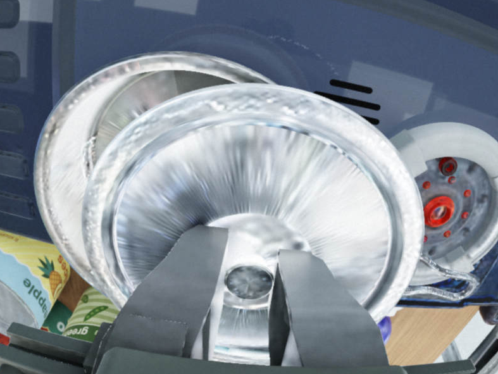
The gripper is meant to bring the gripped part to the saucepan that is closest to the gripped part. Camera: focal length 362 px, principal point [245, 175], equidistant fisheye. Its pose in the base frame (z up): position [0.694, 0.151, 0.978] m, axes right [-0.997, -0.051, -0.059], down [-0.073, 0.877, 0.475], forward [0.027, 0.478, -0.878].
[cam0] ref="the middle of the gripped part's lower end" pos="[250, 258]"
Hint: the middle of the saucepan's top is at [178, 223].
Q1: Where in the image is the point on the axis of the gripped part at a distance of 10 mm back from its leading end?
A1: [249, 281]

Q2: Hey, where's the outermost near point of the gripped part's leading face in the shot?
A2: [290, 116]

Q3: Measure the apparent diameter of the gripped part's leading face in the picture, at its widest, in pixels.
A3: 290

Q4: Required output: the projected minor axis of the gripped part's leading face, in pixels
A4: 235

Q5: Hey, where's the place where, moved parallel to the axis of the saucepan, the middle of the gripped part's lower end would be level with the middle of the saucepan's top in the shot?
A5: [251, 246]

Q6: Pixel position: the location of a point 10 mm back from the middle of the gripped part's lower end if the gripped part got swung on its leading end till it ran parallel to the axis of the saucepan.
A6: [248, 283]

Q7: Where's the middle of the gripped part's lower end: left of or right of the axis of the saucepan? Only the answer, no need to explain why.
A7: Right

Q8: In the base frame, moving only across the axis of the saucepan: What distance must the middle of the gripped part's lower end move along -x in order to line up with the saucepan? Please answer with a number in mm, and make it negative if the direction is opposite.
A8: -22.1

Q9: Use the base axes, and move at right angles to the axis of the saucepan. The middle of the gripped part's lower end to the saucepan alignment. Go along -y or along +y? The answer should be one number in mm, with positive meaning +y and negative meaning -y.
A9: -6.3

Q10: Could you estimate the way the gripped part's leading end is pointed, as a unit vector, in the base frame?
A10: [0.00, 0.04, -1.00]

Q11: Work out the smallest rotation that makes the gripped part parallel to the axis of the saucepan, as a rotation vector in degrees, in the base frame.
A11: [-2, 0, 0]

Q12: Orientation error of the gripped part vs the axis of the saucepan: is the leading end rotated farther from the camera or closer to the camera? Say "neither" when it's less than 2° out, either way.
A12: Farther

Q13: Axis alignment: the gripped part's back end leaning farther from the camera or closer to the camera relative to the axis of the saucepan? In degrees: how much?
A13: 2.5° closer

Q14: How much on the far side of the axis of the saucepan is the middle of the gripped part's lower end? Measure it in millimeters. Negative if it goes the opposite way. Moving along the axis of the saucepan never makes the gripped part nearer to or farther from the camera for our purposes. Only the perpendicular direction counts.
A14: +2.7
